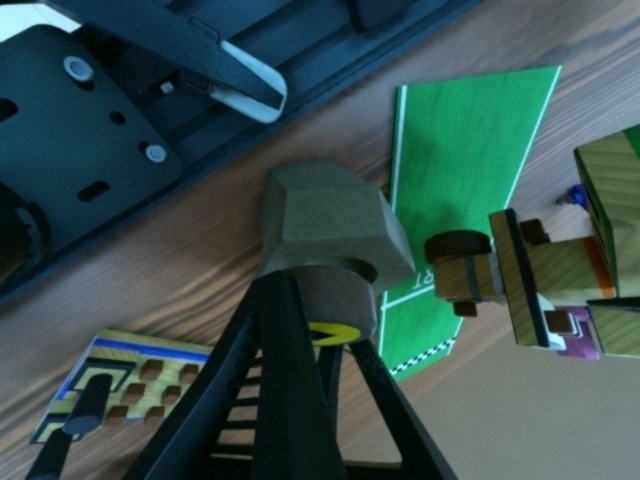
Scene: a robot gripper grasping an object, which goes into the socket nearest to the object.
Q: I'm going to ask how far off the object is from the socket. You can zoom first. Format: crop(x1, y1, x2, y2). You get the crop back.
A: crop(120, 80, 430, 390)
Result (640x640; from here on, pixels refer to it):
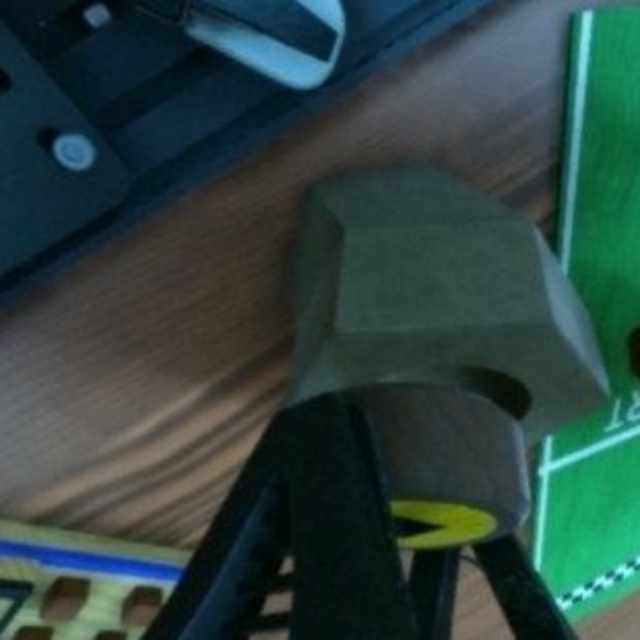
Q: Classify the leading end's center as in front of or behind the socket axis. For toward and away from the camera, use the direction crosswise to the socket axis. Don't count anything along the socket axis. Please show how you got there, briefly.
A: Leading end at (401, 432), socket at (445, 408)
Gap along the axis ≈ 21.8 mm
Pushed straight in, it lands at (402, 350)
Its miss has a component of 58.6 px toward the viewer
Scale that way ≈ 1.73 px/mm
Offset = 58.6 / 1.73 = 33.9 mm
Answer: In front
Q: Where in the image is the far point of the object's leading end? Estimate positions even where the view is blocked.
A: (406, 469)
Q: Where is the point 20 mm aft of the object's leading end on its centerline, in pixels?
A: (400, 527)
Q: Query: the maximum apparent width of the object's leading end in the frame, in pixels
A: 226 px
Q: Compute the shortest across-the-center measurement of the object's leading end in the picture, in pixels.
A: 92 px
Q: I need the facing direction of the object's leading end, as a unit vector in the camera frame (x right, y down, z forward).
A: [-0.01, -0.82, 0.58]
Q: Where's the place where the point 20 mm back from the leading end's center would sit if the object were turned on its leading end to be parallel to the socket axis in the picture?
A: (399, 527)
